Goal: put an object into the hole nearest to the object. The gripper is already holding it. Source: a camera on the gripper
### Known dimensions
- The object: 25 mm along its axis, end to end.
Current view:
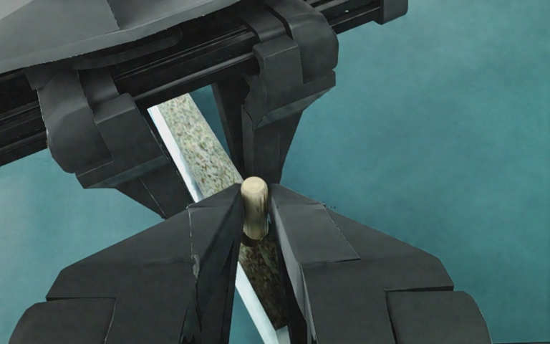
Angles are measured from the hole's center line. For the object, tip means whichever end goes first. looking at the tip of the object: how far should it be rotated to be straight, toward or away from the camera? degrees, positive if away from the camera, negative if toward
-6°

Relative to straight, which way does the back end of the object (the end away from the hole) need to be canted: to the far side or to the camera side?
Far side

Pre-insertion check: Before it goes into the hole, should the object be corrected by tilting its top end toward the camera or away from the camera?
Its top end should be tilted 6° away from the camera.

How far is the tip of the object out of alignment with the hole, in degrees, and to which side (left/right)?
7 degrees, left

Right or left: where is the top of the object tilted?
right

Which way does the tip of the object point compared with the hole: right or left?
Left

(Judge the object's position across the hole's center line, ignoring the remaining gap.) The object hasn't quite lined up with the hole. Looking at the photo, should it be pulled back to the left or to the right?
It should be pulled back to the left.

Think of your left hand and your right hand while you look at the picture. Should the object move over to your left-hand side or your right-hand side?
It should move over to the left-hand side.
